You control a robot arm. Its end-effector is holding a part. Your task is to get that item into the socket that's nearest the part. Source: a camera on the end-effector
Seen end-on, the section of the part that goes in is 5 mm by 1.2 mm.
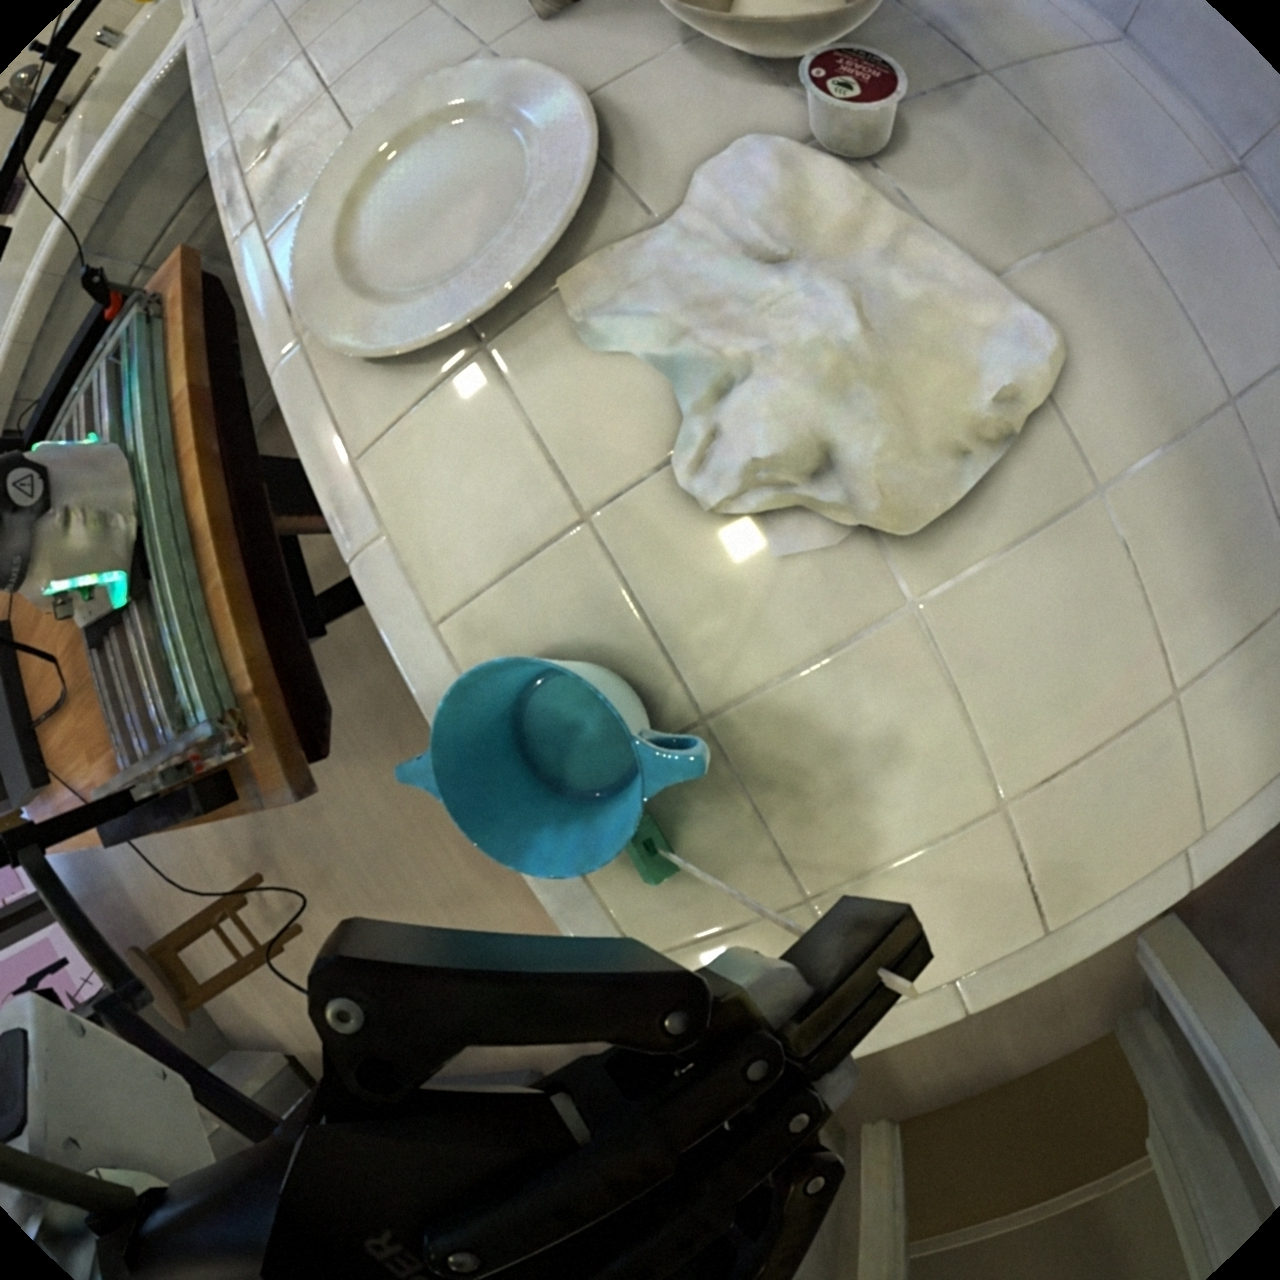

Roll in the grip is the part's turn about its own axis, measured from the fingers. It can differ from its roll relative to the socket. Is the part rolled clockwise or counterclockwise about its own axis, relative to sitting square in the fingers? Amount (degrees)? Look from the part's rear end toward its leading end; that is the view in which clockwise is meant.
counterclockwise, 2°
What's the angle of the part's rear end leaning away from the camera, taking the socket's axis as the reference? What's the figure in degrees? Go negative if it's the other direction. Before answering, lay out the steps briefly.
Leading end at (658, 849)
50 mm back along its center line: (692, 870)
If it were straight, that would be at (704, 856)
The difference has a component of 9.5 px towards the camera
At about 2.44 px/mm, that's 9.5 / 2.44 = 3.9 mm
Its rear end leans asin(3.9 / 50) = 4° that way, so its leading end points away from the camera
Final answer: -4
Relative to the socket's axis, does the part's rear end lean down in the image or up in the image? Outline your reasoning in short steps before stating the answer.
Leading end at (658, 849)
50 mm back along its center line: (692, 870)
If it were straight, that would be at (704, 856)
The difference has a component of 16.0 px down in the image
At about 2.63 px/mm, that's 16.0 / 2.63 = 6.1 mm
Its rear end leans asin(6.1 / 50) = 7° that way, so its leading end points up in the image
Final answer: down
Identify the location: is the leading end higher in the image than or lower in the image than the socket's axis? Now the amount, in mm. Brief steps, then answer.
Leading end at (658, 849), socket at (650, 847)
Gap along the axis ≈ 5.4 mm
Pushed straight in, it lands at (653, 848)
Its miss has a component of 0.8 px down in the image
Scale that way ≈ 2.14 px/mm
Offset = 0.8 / 2.14 = 0.4 mm
Final answer: lower, 0.4 mm
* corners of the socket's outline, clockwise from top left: (641, 841), (650, 836), (659, 852), (650, 858)
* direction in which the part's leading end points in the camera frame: [-0.23, 0.18, 0.96]
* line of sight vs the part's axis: 18°
